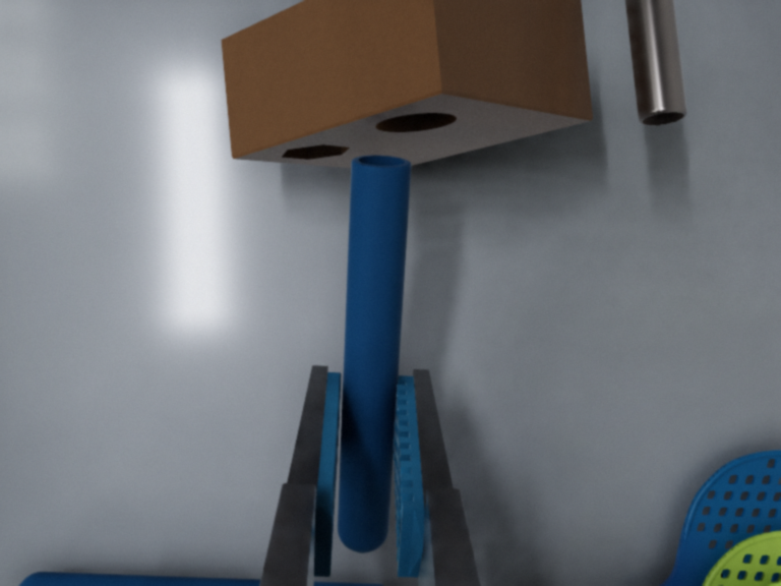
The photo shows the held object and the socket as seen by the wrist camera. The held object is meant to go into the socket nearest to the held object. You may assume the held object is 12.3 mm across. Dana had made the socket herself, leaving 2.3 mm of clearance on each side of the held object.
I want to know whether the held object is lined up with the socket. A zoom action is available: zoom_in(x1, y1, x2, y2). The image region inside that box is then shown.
zoom_in(180, 50, 540, 410)
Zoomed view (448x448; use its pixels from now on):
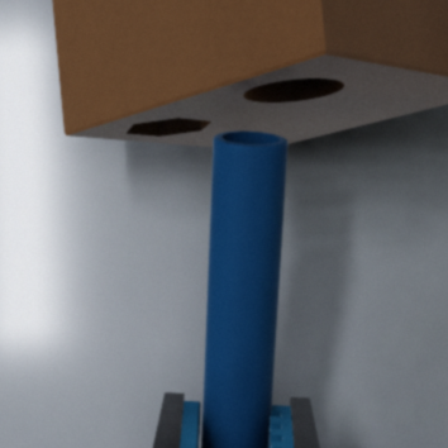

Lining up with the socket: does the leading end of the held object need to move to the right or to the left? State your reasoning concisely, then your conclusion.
Leading end at [250, 138], socket at [293, 91]
Gap along the axis ≈ 7.6 mm
Pushed straight in, it lands at [246, 92]
Its miss has a component of 47.2 px to the left
Scale that way ≈ 6.05 px/mm
Offset = 47.2 / 6.05 = 7.8 mm
Answer: Right

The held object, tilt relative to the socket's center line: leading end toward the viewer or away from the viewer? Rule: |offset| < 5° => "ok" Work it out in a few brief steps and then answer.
If it were straight, the held object would be seen about 80° from end-on
It's seen about 102° from end-on
Its tail end leans 102 - 80 = 22° away from the viewer, so its leading end points toward the viewer
Answer: Toward

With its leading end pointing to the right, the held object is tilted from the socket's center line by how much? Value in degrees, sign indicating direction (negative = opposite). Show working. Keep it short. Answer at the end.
Leading end at [250, 138]
50 mm back along its center line: [237, 412]
If it were straight, that would be at [279, 442]
The difference has a component of 43.7 px to the left
At about 5.83 px/mm, that's 43.7 / 5.83 = 7.5 mm
Its tail end leans asin(7.5 / 50) = 9° that way, so its leading end points to the right
Answer: +9

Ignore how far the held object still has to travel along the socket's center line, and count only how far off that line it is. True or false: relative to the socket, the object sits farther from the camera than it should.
False

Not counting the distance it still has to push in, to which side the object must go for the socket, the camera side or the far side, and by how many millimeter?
To the far side, 2.7 mm.

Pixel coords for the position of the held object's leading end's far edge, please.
[253, 130]

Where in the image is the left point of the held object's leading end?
[213, 136]

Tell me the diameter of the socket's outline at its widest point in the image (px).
101

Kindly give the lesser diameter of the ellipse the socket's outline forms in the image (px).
21

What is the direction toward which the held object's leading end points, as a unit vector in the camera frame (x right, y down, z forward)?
[0.05, -0.94, -0.35]

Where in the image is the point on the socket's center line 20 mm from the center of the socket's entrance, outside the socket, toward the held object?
[305, 210]

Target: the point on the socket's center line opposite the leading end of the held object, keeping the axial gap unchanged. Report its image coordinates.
[298, 136]
